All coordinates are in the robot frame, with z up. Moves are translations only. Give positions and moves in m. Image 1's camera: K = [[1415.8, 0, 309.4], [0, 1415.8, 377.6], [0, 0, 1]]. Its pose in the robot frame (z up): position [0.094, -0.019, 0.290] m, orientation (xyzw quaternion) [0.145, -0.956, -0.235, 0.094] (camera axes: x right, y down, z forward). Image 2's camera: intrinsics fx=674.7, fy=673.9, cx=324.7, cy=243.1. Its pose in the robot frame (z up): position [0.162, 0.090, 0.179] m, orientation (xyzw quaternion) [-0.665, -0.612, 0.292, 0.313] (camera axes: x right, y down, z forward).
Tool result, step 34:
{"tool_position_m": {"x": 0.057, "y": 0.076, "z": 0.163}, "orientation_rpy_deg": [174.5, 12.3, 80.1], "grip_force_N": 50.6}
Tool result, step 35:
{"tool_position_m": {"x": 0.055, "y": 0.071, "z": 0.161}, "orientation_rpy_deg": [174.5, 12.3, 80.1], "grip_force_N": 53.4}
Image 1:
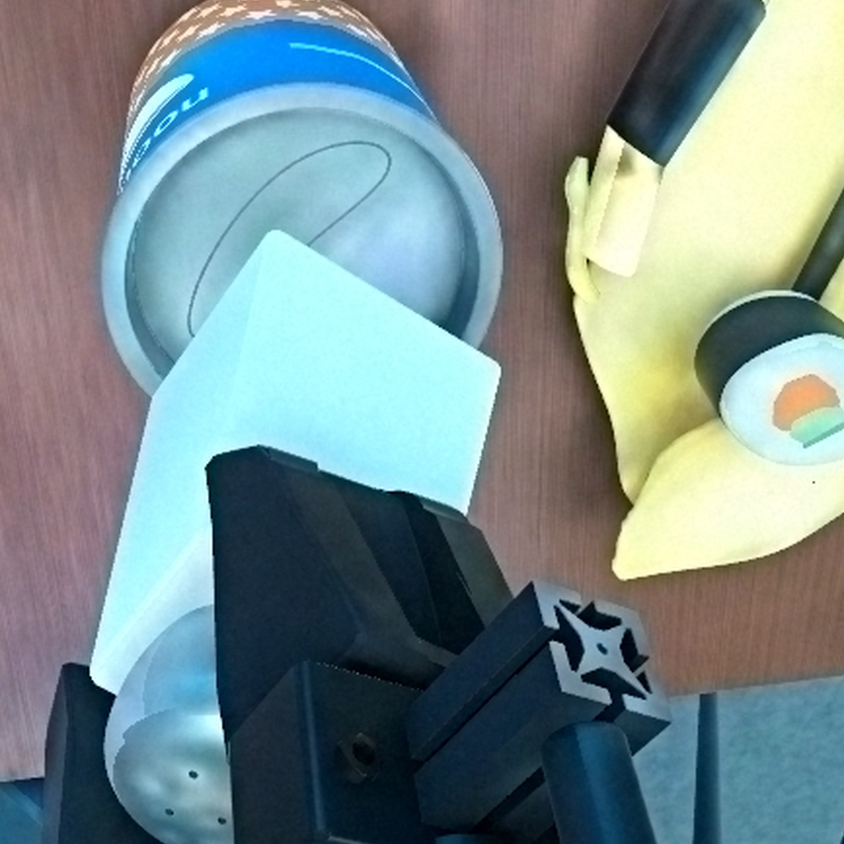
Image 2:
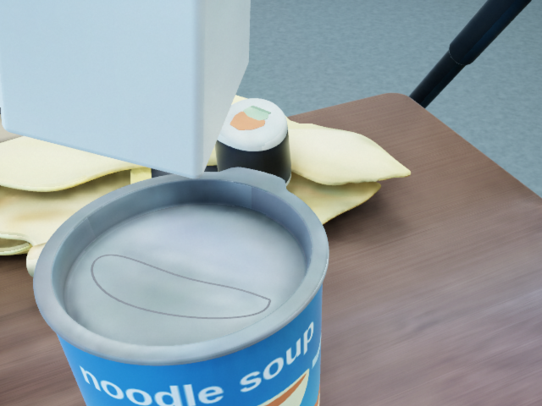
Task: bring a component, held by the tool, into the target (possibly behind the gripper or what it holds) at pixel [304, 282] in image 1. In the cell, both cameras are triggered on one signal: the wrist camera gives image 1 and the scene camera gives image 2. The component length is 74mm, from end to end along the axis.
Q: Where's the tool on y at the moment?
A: 0.071

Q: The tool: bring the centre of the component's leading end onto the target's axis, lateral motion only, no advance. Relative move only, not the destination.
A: {"x": -0.003, "y": 0.003, "z": 0.000}
